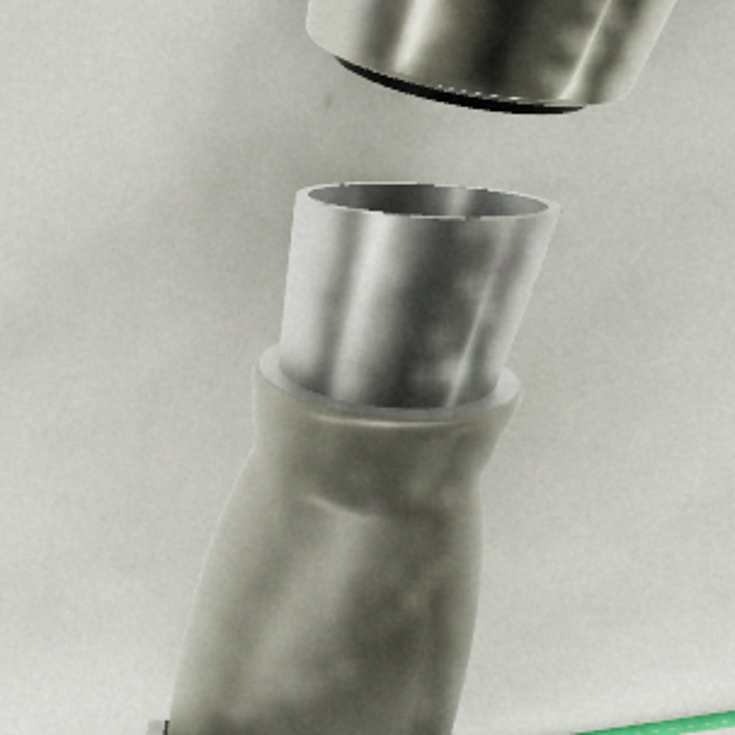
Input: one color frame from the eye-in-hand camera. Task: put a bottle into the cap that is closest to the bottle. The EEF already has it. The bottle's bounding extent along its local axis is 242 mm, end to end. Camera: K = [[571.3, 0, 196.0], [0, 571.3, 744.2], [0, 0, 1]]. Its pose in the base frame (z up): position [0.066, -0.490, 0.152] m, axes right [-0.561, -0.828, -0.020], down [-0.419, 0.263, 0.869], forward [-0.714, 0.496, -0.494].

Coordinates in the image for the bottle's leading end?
(424, 198)

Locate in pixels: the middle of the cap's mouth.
(460, 71)

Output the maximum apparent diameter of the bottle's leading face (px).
266 px

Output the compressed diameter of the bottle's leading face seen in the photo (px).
34 px

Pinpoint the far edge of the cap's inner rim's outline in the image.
(468, 46)

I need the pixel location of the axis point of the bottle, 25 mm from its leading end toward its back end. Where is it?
(374, 415)

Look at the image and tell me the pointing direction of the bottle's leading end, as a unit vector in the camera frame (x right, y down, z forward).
[0.01, -0.65, -0.76]

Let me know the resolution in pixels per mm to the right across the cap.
7.5

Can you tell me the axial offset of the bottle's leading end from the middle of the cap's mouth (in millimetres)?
7.0 mm

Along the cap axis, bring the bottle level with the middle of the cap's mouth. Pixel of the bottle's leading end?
(450, 116)

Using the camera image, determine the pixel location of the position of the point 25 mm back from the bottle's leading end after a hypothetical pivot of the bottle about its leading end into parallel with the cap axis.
(359, 401)

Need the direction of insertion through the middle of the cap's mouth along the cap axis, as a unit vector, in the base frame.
[0.78, -0.63, -0.01]

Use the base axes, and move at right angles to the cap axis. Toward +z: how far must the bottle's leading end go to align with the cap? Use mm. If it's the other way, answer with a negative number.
-21.9

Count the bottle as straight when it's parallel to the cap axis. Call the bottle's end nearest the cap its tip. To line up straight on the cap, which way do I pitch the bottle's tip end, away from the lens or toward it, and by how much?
Toward the lens, 9°

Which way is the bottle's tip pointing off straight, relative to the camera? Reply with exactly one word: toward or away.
away

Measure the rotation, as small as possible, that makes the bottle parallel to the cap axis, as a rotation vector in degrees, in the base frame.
[-6, -8, -4]

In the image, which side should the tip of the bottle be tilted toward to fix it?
Right

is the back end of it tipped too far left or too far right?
right

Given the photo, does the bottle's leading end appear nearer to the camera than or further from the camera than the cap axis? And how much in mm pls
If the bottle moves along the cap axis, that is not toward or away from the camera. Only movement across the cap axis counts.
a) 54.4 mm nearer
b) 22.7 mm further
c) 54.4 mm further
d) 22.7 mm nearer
d

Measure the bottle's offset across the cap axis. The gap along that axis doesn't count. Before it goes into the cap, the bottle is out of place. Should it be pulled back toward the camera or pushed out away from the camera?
Pushed out
